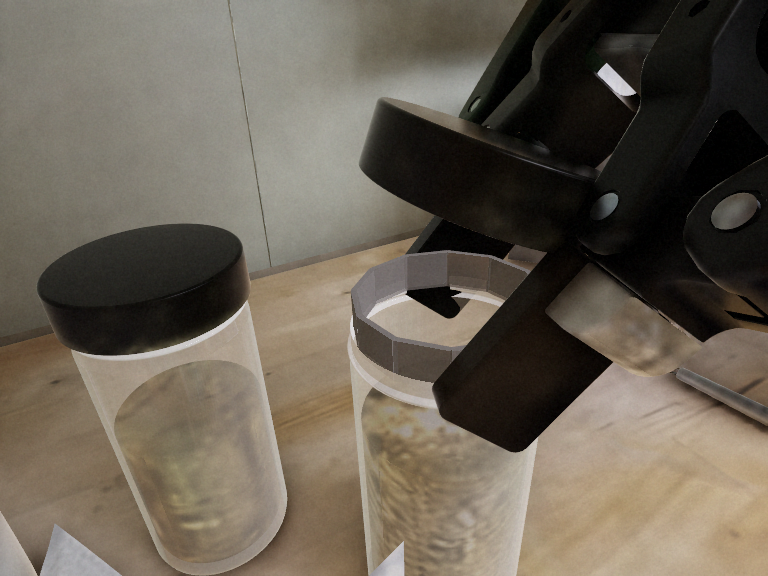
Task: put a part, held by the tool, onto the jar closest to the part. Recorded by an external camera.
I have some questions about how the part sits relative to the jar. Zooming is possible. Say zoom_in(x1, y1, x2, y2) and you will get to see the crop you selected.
zoom_in(270, 60, 690, 480)
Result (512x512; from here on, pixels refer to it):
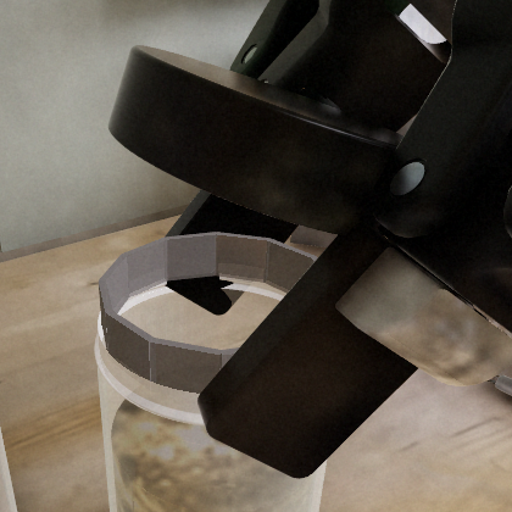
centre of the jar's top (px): (218, 281)
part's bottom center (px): (250, 172)
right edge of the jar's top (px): (343, 287)
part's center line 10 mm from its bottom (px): (273, 115)
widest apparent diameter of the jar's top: 244 px
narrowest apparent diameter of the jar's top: 122 px
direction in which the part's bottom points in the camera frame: [-0.30, 0.87, 0.40]
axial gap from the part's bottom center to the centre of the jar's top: 20.2 mm
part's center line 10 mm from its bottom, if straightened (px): (254, 113)
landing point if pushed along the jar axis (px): (243, 276)

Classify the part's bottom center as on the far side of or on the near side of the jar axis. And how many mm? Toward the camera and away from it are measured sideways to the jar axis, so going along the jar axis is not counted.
far side, 2.2 mm

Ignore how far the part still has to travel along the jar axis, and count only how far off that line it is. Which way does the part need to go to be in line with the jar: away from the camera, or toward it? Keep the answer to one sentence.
It needs to go toward the camera.

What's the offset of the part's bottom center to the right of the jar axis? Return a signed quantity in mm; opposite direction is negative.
4.6

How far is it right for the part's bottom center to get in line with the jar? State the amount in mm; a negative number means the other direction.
-4.6

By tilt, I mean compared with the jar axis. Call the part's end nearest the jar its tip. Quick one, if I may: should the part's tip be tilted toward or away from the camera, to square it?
Away

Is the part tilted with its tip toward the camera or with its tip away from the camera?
It's tilted 8° with its tip toward the camera.

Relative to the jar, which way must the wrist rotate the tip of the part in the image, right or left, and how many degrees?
Right, 18 degrees

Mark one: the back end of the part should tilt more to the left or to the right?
left
